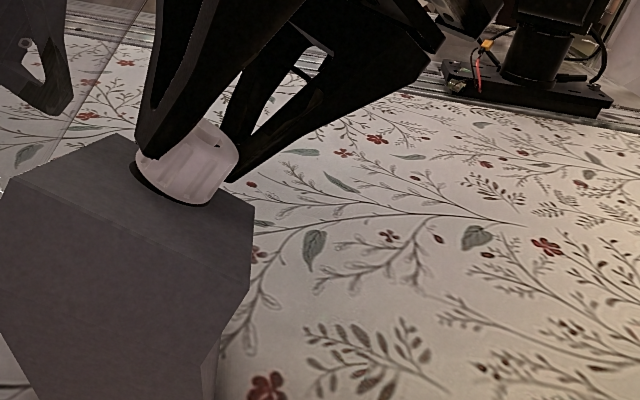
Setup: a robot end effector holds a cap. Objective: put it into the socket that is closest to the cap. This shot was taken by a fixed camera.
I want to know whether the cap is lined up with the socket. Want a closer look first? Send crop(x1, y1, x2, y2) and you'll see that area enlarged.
crop(110, 110, 240, 240)
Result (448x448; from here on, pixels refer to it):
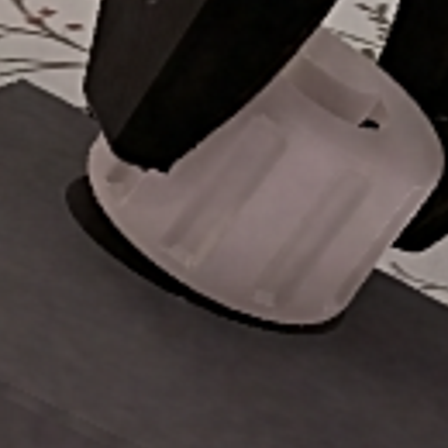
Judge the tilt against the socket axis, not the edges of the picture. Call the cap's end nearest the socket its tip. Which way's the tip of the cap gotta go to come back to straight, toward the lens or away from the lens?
Toward
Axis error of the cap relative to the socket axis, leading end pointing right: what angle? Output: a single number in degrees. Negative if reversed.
-6
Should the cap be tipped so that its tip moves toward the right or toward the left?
Its tip should move toward the right.
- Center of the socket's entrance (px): [212, 252]
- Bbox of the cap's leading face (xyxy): [87, 130, 349, 324]
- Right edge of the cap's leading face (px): [347, 300]
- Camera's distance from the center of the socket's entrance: 14.6 cm
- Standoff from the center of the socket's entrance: 3.2 mm
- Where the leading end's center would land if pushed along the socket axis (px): [211, 251]
